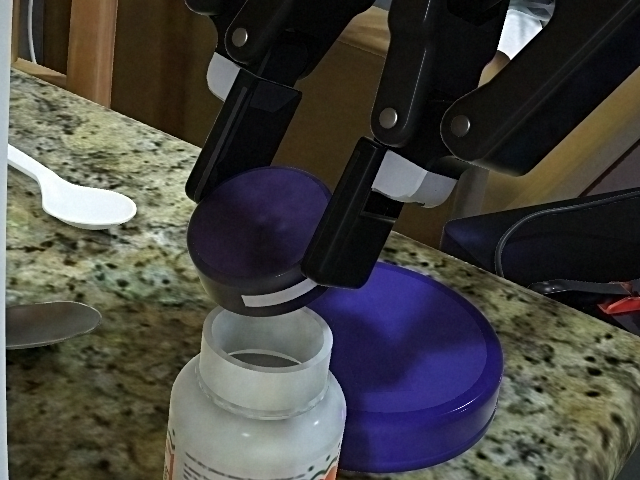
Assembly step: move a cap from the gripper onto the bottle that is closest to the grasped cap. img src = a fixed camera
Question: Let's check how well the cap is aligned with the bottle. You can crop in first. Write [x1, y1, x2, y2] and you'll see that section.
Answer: [120, 180, 400, 460]
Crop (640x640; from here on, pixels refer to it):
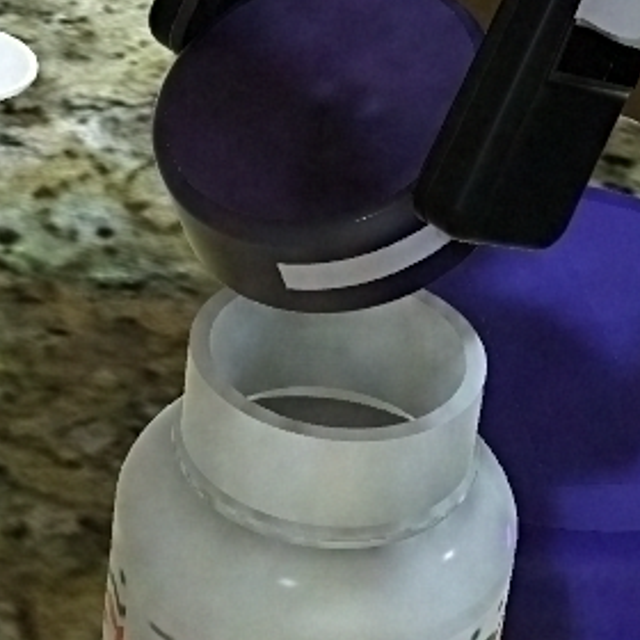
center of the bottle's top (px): [338, 349]
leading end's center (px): [349, 175]
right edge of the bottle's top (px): [488, 368]
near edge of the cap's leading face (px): [350, 314]
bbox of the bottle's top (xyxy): [189, 265, 486, 441]
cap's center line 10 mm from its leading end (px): [330, 120]
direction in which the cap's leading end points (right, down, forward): [0.19, 0.63, 0.75]
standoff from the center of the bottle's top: 25.5 mm
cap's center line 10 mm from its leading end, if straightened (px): [359, 100]
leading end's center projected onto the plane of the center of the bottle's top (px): [326, 355]

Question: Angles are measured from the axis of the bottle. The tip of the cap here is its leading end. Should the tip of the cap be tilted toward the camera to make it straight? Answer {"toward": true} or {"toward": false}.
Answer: {"toward": true}

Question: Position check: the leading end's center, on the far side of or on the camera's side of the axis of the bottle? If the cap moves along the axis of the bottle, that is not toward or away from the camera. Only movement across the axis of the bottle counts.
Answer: camera's side

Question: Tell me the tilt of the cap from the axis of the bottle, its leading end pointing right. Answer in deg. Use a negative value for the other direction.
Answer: 17
